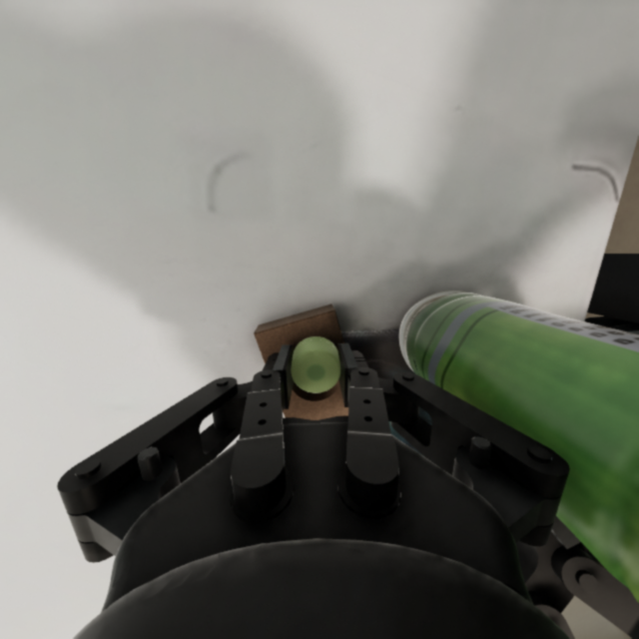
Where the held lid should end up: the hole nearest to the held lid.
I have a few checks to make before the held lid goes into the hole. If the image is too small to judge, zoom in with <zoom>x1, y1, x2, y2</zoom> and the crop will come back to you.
<zoom>220, 290, 380, 450</zoom>
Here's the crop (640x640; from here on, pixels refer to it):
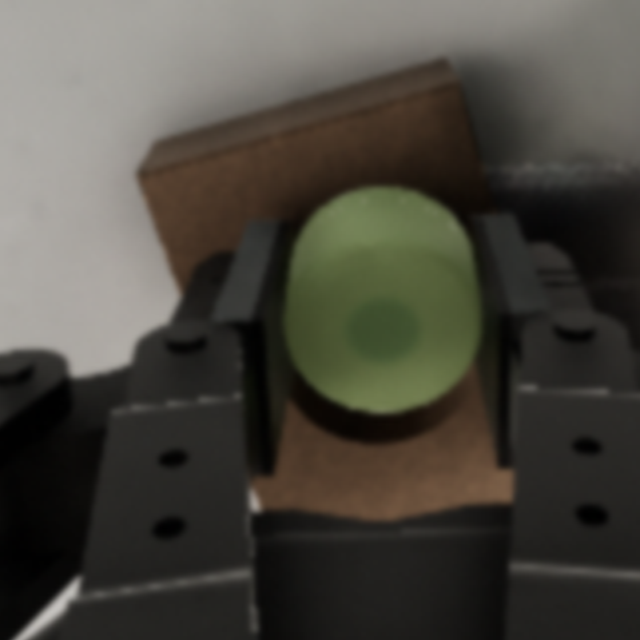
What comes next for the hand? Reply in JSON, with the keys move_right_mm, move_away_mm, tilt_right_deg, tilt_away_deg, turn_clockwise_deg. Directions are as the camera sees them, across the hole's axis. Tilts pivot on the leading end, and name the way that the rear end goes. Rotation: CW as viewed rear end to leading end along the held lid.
{"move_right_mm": -2.1, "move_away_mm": 17.4, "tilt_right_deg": 4, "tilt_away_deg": -4, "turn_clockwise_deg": 0}
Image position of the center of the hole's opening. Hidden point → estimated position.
[380, 354]
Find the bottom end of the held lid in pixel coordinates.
[382, 271]
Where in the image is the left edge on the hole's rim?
[279, 368]
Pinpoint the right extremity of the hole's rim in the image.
[481, 339]
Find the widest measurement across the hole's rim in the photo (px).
204
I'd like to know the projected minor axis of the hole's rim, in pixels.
183
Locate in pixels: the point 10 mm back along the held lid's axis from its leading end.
[383, 303]
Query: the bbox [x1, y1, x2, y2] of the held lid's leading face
[291, 187, 473, 351]
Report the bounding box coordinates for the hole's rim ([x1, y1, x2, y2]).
[278, 259, 481, 443]
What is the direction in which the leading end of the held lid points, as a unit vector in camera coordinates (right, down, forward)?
[-0.02, -0.32, 0.95]
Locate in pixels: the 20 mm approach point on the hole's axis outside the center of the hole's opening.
[388, 419]
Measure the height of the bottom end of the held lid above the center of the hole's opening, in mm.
5.6
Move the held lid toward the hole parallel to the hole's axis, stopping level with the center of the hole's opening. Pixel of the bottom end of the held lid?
[380, 257]
